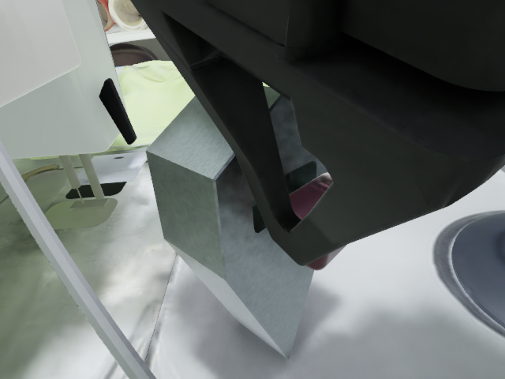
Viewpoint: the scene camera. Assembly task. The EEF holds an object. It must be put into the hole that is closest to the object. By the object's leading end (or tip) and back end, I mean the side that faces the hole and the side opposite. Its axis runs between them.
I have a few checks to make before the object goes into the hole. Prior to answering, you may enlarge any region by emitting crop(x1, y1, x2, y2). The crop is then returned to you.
crop(230, 140, 370, 280)
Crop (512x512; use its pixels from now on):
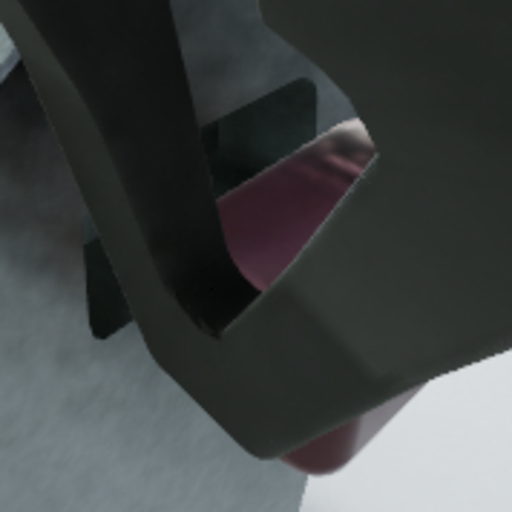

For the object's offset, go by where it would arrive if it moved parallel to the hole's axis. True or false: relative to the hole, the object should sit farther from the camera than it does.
False

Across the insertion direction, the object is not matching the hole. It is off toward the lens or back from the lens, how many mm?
Back from the lens, 2.1 mm.

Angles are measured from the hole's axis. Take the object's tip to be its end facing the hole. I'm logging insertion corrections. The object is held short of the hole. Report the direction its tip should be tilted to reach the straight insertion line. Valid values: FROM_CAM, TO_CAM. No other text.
FROM_CAM

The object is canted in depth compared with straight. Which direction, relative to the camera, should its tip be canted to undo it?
Away from the camera

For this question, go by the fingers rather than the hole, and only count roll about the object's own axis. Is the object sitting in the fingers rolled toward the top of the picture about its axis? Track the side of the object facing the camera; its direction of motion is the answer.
Yes

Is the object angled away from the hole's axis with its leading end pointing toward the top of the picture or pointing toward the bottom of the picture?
Up

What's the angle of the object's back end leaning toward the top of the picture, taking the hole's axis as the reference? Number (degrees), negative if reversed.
-7
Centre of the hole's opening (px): (210, 197)
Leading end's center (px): (250, 220)
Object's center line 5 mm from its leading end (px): (293, 244)
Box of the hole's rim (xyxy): [80, 61, 318, 349]
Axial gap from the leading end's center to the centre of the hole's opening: 3.8 mm
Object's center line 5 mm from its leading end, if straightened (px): (293, 238)
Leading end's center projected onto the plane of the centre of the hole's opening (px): (219, 208)
